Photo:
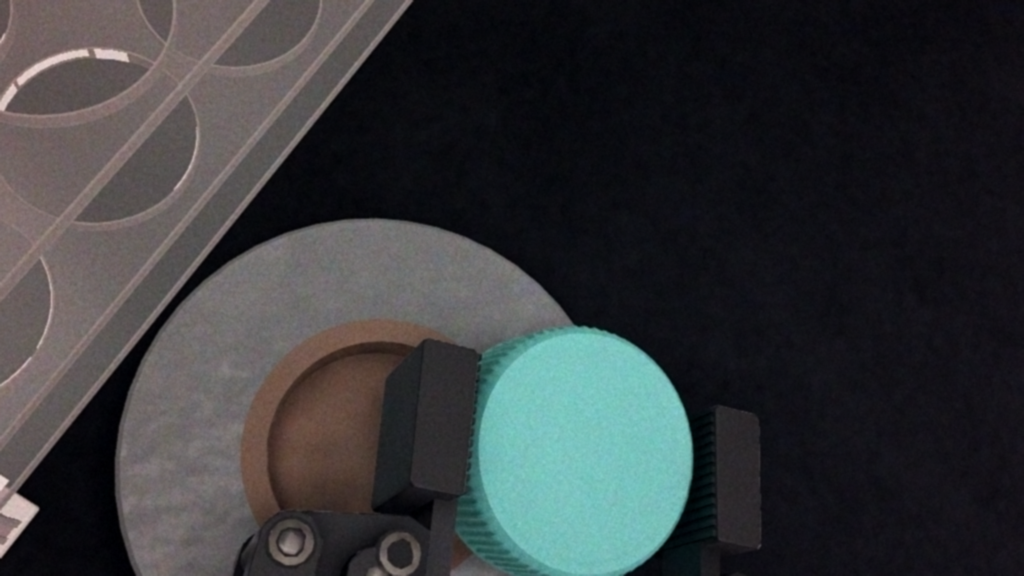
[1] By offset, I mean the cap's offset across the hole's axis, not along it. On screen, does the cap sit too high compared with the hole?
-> No
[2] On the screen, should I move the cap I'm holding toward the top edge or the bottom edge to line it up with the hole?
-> top
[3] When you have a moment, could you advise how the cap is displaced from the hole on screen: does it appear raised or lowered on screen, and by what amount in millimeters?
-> Lowered, 2.3 mm
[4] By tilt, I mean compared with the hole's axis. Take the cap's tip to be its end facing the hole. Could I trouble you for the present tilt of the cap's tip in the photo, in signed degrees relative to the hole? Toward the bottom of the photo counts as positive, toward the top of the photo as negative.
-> -5°
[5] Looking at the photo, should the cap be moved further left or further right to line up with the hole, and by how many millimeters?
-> Further left, 21.7 mm
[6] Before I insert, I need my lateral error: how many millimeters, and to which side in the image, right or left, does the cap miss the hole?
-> 21.7 mm, right
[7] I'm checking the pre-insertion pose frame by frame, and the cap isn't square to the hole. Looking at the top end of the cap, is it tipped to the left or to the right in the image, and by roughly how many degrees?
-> To the right, about 9°
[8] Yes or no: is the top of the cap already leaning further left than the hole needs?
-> no
